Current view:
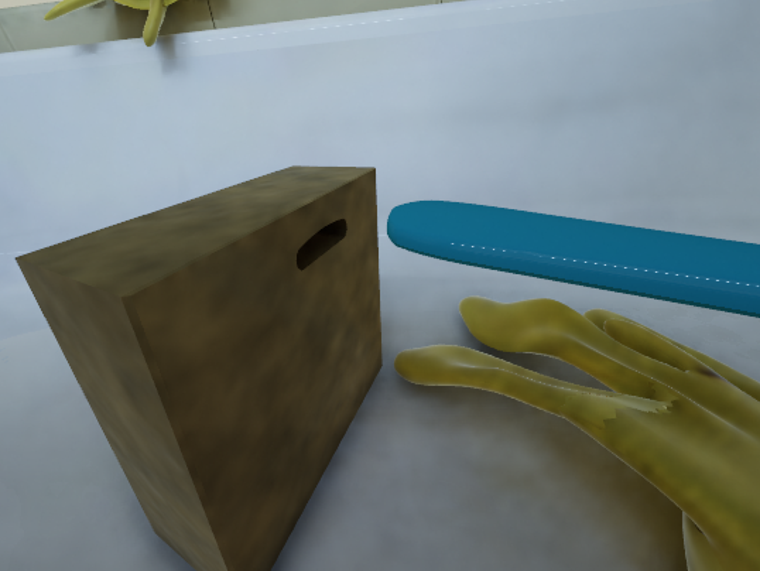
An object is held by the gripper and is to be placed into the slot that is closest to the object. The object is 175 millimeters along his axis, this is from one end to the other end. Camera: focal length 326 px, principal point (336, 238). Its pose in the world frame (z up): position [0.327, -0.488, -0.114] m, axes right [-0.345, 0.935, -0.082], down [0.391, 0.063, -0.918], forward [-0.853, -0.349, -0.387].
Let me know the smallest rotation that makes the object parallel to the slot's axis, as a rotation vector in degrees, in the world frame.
[0, 0, 8]
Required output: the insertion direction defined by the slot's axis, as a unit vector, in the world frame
[-0.15, -0.99, 0.00]
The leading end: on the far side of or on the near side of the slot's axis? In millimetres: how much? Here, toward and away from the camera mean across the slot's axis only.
far side, 1 mm
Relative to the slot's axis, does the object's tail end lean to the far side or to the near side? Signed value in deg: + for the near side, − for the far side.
8
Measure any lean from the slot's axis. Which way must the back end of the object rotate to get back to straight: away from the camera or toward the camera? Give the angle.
Away from the camera, 8°
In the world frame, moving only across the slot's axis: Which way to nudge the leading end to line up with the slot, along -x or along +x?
+x
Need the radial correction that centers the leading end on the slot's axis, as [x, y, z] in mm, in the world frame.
[3.7, -0.6, -6.8]
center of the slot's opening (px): (324, 240)
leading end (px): (394, 216)
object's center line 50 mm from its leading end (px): (715, 264)
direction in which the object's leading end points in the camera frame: [-0.79, -0.17, 0.58]
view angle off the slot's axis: 60°
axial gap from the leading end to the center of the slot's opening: 17 mm
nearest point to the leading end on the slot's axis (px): (388, 249)
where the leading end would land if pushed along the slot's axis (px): (329, 210)
